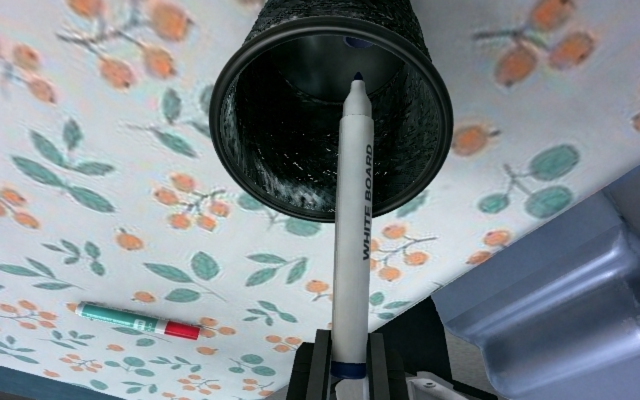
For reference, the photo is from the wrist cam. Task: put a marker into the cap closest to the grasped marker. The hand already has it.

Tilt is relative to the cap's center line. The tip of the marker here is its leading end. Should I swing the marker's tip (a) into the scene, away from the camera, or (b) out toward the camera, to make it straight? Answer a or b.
b
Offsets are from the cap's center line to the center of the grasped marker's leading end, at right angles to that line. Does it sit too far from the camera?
Yes.
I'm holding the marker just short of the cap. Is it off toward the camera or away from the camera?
It's off away from the camera.
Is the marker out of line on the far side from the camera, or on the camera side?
On the far side from the camera, 2.8 mm.
